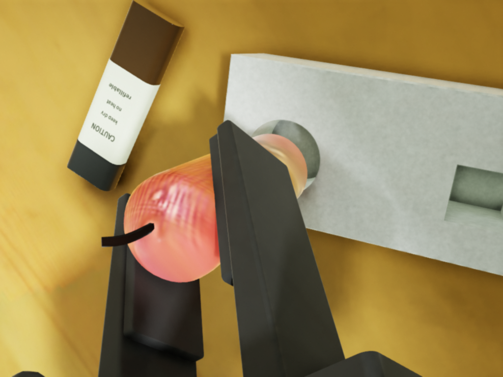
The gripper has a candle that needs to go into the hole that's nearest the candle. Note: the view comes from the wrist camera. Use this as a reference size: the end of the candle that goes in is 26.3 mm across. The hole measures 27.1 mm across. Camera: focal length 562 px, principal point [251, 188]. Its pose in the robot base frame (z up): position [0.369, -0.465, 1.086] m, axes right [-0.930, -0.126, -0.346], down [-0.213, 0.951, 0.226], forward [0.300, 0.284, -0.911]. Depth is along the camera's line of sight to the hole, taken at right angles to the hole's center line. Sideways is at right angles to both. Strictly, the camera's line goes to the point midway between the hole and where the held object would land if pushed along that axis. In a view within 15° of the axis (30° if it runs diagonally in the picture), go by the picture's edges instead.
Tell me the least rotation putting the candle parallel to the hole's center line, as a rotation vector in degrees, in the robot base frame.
[-1, -1, 0]
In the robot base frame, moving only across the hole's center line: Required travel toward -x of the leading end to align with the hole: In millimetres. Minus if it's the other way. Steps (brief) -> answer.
Move toward the bottom of the picture ≈ -1.9 mm, along [-0.66, 0.75, 0.00]
Move further from the camera ≈ -3.6 mm, along [0.75, 0.66, 0.00]
x: -1.9 × -0.66 + -3.6 × 0.75 = -1.4 mm
Answer: 1.4
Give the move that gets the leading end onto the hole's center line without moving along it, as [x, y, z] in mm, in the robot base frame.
[-1.4, -3.9, 0.0]
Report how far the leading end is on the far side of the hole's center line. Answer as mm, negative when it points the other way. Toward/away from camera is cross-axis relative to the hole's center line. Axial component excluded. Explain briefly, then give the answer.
Leading end at [271, 171], hole at [282, 158]
Gap along the axis ≈ 6.1 mm
Pushed straight in, it lands at [276, 167]
Its miss has a component of 9.8 px further from the camera
Scale that way ≈ 2.68 px/mm
Offset = 9.8 / 2.68 = 3.7 mm
Answer: 3.7
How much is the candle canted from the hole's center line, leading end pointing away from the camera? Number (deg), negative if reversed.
0
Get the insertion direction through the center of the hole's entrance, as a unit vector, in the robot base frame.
[0.00, 0.00, -1.00]
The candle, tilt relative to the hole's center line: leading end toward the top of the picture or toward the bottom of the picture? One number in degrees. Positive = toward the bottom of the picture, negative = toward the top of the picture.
1
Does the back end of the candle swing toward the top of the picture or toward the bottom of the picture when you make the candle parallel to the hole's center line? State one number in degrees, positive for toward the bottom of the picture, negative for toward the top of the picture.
1
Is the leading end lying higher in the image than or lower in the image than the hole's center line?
lower
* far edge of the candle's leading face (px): [241, 189]
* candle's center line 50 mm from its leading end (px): [209, 206]
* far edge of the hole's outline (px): [251, 176]
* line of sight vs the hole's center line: 20°
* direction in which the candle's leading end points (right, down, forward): [0.36, -0.21, 0.91]
